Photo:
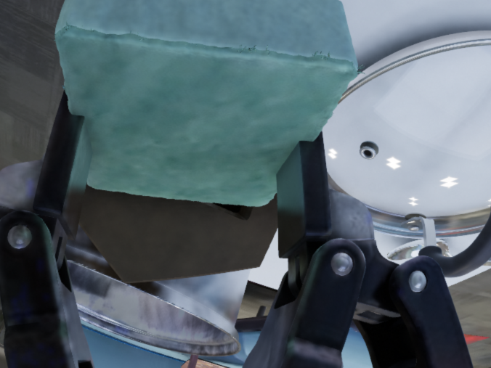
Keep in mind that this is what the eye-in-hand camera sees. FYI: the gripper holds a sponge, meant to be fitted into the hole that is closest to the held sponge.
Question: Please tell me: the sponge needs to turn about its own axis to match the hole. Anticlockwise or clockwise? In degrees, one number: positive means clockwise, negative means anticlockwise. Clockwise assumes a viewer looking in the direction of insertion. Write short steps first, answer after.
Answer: Across its leading end, its midline runs from (97, 169) to (259, 184)
Matched to the hole, that would run from (105, 147) to (255, 207)
So it's rolled about 18° anticlockwise
Final answer: +18
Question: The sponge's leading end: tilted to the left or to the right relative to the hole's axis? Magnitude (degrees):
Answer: 1° left
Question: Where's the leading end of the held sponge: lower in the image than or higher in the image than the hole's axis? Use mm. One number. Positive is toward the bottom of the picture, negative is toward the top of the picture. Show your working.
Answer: Leading end at (178, 178), hole at (180, 164)
Gap along the axis ≈ 10.9 mm
Pushed straight in, it lands at (176, 176)
Its miss has a component of 11.6 px toward the bottom of the picture
Scale that way ≈ 2.64 px/mm
Offset = 11.6 / 2.64 = 4.4 mm
Final answer: +4.4
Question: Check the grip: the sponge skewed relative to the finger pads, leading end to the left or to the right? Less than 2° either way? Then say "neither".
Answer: neither
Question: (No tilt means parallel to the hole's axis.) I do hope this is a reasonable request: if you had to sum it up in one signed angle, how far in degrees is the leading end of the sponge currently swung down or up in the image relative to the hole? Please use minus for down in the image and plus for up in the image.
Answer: -28°
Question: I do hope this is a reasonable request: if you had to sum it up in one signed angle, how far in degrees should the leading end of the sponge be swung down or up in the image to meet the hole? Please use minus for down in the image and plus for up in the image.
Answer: +28°
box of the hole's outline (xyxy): [94, 107, 263, 218]
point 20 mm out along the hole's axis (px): (185, 168)
